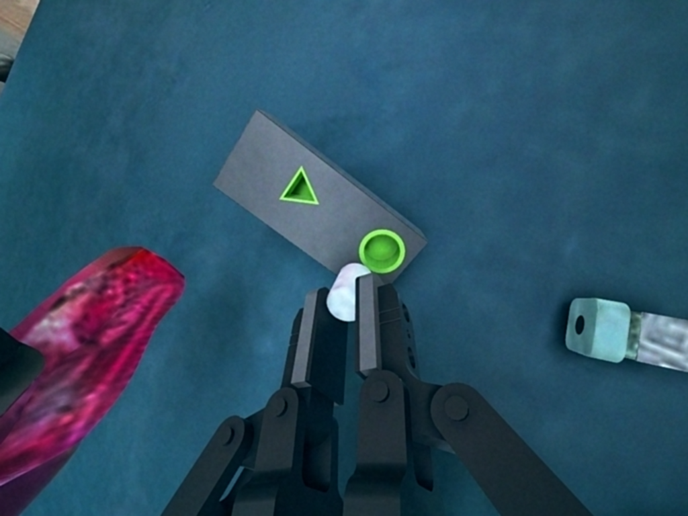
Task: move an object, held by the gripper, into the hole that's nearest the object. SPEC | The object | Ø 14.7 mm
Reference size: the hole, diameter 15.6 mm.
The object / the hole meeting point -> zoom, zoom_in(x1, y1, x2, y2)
zoom_in(290, 200, 430, 340)
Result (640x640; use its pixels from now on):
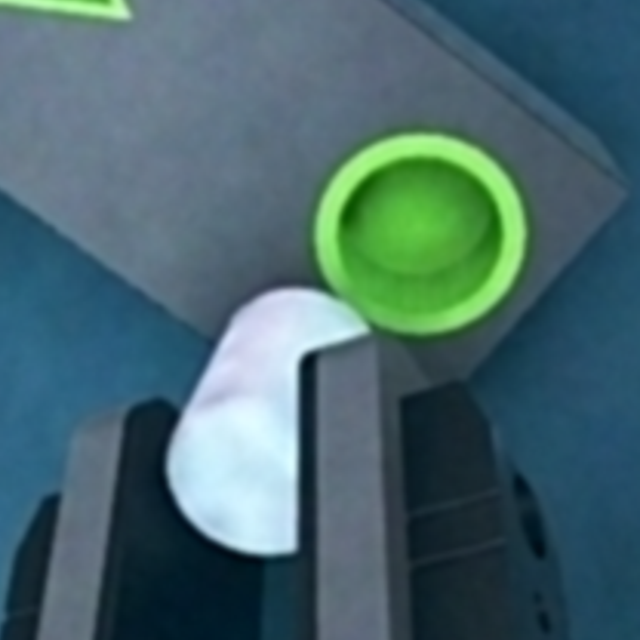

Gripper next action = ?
Swing the object's tail end 9 deg to the right and 9 deg nearer to the camera, pivoting on its leading end. Move the object 10.5 mm to the right and 9.3 mm nearer to the camera. Then guide it straight in.

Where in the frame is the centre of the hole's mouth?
(419, 236)

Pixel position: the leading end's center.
(304, 354)

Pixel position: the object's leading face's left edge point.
(226, 347)

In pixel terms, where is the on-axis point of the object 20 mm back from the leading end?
(255, 477)

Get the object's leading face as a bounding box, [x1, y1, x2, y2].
[226, 283, 383, 423]

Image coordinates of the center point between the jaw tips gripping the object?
(279, 502)

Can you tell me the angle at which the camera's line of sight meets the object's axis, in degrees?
32 deg

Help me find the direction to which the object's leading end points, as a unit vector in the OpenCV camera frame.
[0.23, -0.44, 0.87]

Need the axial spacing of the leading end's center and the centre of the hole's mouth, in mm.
7.5 mm

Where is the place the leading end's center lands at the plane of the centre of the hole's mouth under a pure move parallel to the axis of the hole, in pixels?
(307, 326)

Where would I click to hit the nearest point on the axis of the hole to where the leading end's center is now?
(422, 260)

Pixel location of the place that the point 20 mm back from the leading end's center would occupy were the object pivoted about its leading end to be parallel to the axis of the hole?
(293, 446)
